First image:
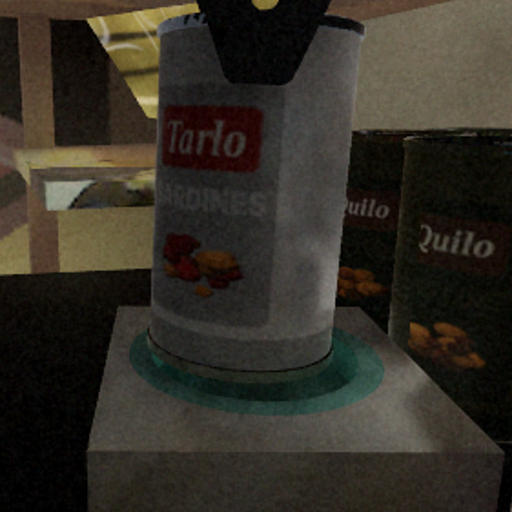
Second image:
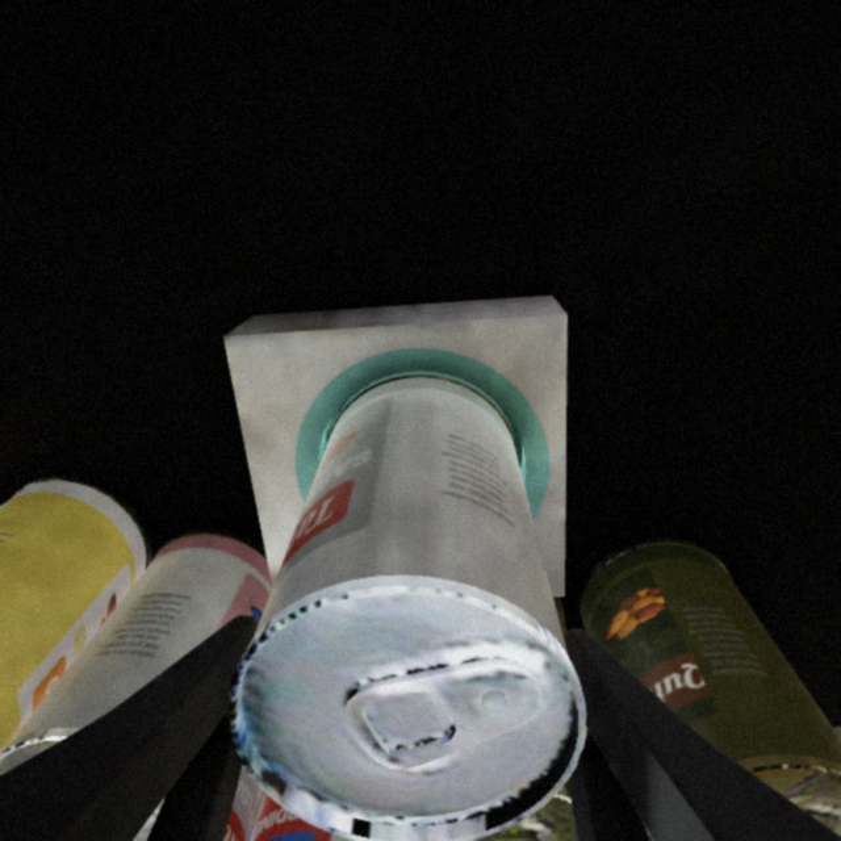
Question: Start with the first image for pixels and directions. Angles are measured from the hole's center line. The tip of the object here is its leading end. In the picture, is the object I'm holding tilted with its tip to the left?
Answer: Yes
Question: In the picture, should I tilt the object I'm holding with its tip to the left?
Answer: No
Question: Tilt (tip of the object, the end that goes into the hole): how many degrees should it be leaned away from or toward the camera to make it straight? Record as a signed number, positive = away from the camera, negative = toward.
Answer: 1.5°
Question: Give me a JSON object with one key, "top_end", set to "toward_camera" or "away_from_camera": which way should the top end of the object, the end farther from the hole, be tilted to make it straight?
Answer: {"top_end": "toward_camera"}
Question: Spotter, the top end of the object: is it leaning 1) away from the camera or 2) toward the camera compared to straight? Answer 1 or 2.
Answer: 1
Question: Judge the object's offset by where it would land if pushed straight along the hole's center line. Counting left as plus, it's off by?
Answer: 4.3 mm
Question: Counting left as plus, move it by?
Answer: -4.3 mm
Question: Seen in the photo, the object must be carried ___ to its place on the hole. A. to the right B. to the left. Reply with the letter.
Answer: A
